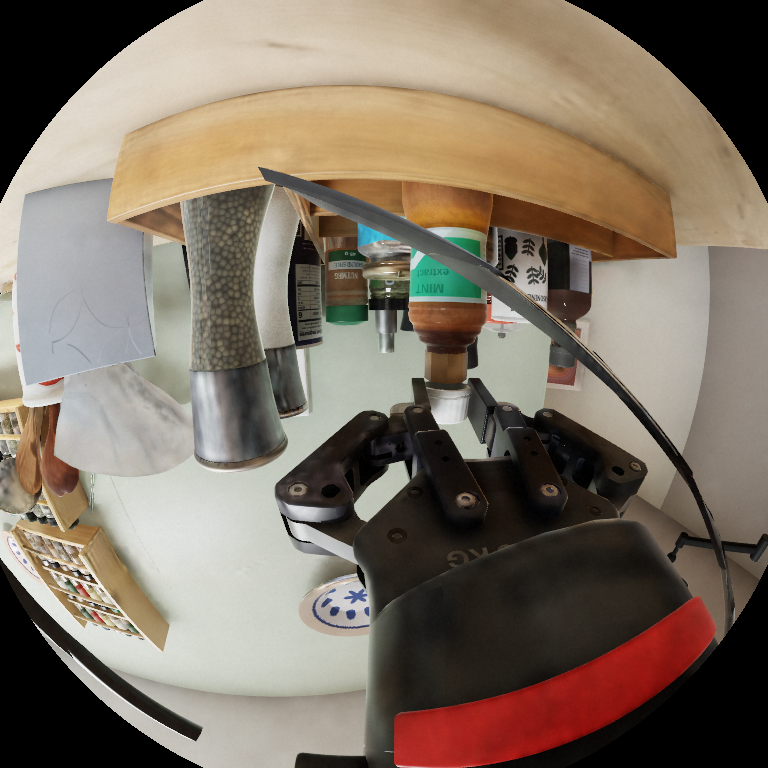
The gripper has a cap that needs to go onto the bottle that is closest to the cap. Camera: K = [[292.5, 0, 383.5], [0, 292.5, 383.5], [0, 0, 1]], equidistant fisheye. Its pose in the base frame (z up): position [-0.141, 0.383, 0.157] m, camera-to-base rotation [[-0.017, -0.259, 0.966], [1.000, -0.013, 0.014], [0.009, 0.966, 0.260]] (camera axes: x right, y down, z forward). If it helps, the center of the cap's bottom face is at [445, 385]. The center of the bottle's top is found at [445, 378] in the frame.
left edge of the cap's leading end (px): [419, 383]
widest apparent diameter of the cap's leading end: 52 px
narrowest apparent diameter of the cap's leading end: 10 px
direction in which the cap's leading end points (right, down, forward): [0.01, -0.98, -0.20]
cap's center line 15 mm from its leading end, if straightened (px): [444, 409]
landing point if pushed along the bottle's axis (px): [445, 379]
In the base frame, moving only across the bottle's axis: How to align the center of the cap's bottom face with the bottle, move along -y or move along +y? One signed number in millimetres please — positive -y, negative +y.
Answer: -1
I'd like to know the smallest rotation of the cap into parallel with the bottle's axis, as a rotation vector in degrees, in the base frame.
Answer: [-1, 4, 0]
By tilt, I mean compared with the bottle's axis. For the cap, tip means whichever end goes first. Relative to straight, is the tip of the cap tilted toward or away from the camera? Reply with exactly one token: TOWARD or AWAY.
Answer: AWAY
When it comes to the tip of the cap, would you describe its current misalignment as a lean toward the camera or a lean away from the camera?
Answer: Away
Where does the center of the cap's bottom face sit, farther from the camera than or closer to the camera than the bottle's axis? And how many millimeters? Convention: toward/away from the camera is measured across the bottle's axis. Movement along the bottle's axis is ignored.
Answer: Unclear from this view: somewhere between 5 mm closer and 5 mm farther. A closer look or another angle would help.
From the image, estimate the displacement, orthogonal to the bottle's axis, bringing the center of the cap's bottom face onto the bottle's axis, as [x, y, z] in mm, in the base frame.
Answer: [3.3, 0.7, 0.0]
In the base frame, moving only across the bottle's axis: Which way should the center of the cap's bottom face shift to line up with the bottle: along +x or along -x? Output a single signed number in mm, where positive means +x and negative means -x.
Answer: 3
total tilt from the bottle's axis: 4°
